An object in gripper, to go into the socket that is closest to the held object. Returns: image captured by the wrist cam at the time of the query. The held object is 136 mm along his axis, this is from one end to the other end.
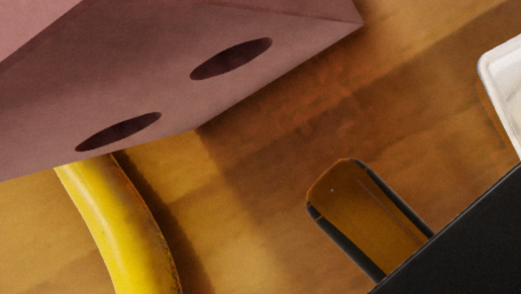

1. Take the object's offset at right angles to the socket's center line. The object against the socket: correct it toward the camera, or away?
toward the camera
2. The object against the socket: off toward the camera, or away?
away
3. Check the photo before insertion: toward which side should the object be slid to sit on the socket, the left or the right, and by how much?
The left, 4.6 mm
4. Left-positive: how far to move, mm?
4.6 mm
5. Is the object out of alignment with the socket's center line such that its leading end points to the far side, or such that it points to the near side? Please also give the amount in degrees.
Near side, 1°
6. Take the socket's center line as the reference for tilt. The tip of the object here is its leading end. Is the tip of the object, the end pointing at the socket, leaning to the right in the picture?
No
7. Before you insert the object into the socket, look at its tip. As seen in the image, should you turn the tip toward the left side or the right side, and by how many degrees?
The right side, 16 degrees
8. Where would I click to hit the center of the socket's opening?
(232, 59)
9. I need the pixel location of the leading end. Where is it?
(322, 173)
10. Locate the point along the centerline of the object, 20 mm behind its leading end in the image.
(387, 239)
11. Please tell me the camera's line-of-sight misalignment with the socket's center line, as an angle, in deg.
76°
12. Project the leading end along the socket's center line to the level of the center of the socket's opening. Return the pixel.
(254, 50)
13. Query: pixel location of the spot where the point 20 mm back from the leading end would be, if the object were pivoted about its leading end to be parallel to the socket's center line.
(367, 256)
